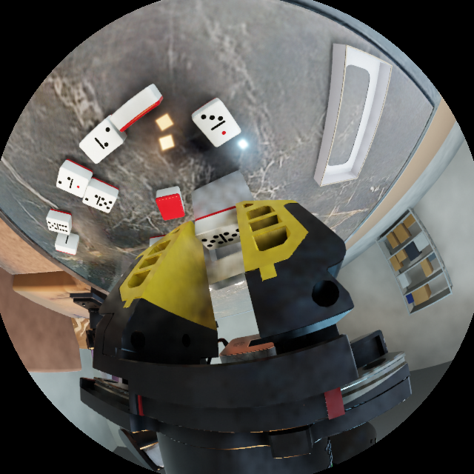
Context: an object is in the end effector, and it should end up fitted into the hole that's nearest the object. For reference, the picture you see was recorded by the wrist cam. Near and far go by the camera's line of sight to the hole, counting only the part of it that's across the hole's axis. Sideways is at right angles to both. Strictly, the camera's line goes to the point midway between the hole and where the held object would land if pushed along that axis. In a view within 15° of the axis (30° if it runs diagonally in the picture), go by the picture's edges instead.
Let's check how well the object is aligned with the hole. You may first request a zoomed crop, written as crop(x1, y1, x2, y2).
crop(170, 180, 280, 290)
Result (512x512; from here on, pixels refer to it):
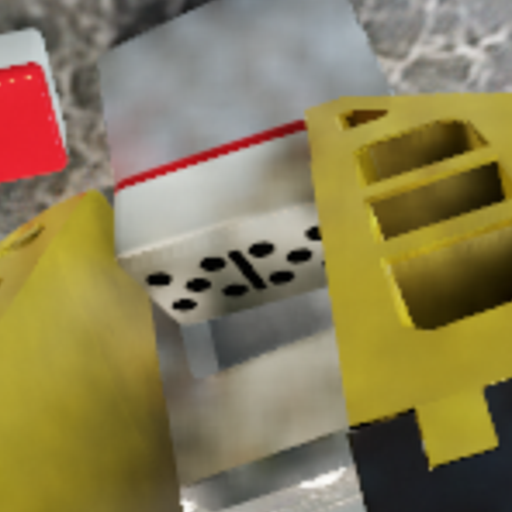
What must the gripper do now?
Twist the object 7 degrees anticlockwise, as seen from its back end. Move the object 3.9 mm toward the viewer. Then slide it straight in.
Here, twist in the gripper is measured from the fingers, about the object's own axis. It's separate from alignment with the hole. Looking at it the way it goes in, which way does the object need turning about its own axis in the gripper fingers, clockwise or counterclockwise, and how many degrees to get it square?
2° counterclockwise
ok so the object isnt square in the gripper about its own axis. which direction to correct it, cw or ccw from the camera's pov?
ccw
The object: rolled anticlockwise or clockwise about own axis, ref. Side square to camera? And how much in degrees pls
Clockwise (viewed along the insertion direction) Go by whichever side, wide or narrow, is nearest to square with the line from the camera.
23 degrees clockwise
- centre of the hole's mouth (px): (284, 287)
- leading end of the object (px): (269, 266)
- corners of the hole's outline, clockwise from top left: (170, 279), (373, 194), (413, 295), (192, 382)
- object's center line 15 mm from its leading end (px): (231, 213)
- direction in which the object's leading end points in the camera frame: [0.29, 0.46, 0.84]
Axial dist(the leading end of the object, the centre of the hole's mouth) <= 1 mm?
yes
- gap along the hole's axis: 0.7 mm
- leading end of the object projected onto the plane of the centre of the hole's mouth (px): (271, 268)
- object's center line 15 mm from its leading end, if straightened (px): (229, 216)
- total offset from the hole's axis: 3.9 mm
